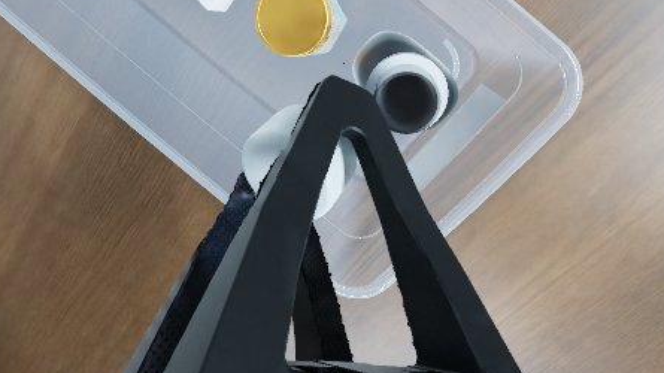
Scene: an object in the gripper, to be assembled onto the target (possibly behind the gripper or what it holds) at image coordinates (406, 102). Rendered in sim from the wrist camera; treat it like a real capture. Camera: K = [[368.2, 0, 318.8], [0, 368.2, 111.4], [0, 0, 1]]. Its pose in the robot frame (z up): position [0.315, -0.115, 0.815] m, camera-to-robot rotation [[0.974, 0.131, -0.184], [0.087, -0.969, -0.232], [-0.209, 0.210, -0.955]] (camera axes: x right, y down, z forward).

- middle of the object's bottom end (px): (311, 148)
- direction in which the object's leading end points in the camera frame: [0.46, -0.46, 0.76]
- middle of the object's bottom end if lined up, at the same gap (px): (407, 113)
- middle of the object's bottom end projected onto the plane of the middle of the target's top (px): (323, 132)
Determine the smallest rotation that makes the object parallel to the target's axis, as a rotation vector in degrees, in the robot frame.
[-18, 14, 0]
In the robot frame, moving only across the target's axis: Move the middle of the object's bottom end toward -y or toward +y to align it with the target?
+y
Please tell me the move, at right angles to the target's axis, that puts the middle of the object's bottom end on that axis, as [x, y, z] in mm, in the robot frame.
[26.7, 14.4, 0.0]
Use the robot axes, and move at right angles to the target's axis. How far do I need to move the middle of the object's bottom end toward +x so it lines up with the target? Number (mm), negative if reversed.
26.7
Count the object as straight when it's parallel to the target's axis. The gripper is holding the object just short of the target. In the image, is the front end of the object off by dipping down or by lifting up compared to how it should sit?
up
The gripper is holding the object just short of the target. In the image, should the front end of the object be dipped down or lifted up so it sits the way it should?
down
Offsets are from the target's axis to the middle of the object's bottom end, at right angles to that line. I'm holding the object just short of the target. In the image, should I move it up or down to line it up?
up
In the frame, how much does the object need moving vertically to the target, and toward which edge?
12.0 mm, toward the top edge
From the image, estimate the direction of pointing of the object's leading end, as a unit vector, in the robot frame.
[0.25, 0.31, -0.92]
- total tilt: 23 degrees
